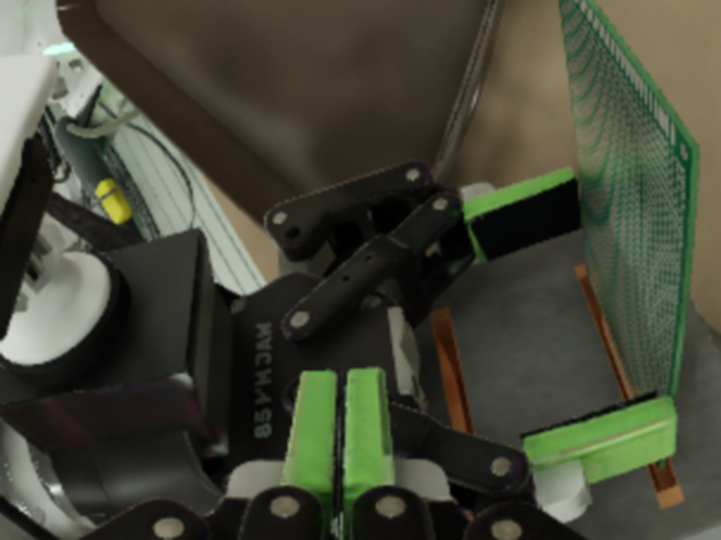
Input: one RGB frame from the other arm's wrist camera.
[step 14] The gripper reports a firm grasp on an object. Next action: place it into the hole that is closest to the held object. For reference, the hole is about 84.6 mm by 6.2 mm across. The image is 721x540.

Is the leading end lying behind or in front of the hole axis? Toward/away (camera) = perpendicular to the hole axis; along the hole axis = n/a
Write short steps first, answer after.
Leading end at (622, 360), hole at (625, 372)
Gap along the axis ≈ 1.0 mm
Pushed straight in, it lands at (622, 362)
Its miss has a component of 10.4 px away from the viewer
Scale that way ≈ 2.68 px/mm
Offset = 10.4 / 2.68 = 3.9 mm
Answer: Behind
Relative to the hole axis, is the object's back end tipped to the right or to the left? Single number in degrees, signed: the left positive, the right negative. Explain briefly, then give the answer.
Leading end at (622, 360)
50 mm back along its center line: (623, 257)
If it were straight, that would be at (612, 261)
The difference has a component of 12.1 px to the right
At about 3.72 px/mm, that's 12.1 / 3.72 = 3.3 mm
Its back end leans asin(3.3 / 50) = 4° that way, so its leading end points to the left
Answer: -4
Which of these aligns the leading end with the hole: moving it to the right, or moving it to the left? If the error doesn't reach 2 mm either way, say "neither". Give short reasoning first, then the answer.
Leading end at (622, 360), hole at (625, 372)
Gap along the axis ≈ 1.0 mm
Pushed straight in, it lands at (622, 362)
Its miss has a component of 1.8 px to the left
Scale that way ≈ 3.16 px/mm
Offset = 1.8 / 3.16 = 0.6 mm
Answer: neither
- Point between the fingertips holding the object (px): (658, 285)
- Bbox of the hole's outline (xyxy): [579, 272, 677, 492]
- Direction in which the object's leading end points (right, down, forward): [0.28, 0.79, 0.54]
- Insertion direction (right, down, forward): [0.35, 0.77, 0.54]
